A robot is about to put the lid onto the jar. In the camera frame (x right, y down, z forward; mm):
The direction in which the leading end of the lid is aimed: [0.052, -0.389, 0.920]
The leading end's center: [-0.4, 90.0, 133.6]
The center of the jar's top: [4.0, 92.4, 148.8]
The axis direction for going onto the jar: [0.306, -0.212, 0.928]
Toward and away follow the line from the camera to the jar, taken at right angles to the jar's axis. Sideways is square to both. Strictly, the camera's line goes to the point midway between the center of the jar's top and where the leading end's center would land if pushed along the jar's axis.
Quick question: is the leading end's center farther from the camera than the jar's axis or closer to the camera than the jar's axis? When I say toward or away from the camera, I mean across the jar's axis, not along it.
Closer
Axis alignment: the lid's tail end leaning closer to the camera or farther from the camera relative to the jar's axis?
Farther
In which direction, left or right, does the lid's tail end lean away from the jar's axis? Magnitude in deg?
Right, 17°
